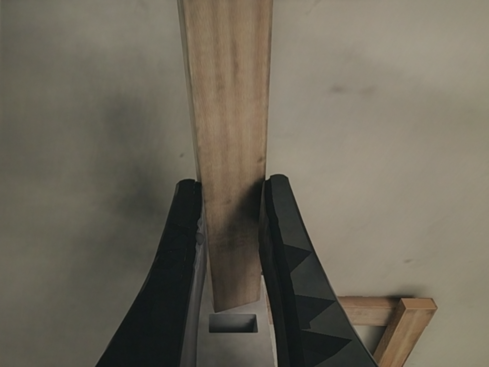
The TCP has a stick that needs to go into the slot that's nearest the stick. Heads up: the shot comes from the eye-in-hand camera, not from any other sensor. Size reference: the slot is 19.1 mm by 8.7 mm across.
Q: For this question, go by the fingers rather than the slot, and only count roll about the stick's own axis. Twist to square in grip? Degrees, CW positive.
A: +16°
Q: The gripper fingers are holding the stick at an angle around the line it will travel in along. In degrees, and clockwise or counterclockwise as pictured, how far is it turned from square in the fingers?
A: 16 degrees, counterclockwise
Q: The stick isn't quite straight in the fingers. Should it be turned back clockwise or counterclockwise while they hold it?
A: It should be turned back clockwise, 16 degrees.
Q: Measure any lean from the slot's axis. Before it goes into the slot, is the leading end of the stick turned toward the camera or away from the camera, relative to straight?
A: away
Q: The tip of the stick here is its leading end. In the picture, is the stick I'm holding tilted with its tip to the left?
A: No
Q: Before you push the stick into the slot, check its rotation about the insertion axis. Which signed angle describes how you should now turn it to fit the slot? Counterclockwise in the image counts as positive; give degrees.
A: -14°
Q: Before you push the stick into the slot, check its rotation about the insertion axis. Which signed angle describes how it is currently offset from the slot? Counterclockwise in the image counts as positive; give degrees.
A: +14°
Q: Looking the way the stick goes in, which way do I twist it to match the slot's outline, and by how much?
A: Clockwise, 14°
